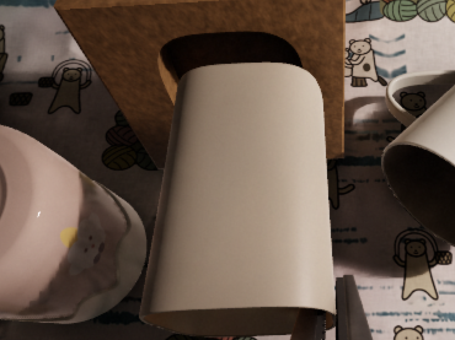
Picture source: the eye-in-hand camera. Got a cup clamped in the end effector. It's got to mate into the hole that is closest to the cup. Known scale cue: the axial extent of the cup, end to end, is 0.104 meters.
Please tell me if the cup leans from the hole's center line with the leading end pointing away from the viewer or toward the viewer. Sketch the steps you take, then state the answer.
If it were straight, the cup would be seen about 44° from end-on
It's seen about 51° from end-on
Its back end leans 51 - 44 = 7° away from the viewer, so its leading end points toward the viewer
Answer: Toward
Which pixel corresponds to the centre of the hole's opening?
[238, 95]
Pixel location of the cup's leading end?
[256, 111]
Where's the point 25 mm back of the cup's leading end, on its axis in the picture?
[254, 154]
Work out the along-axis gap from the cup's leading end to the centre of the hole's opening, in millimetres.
10.9
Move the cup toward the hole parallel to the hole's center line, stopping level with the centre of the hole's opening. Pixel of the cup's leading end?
[257, 96]
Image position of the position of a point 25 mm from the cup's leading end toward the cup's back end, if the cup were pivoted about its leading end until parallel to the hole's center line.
[254, 150]
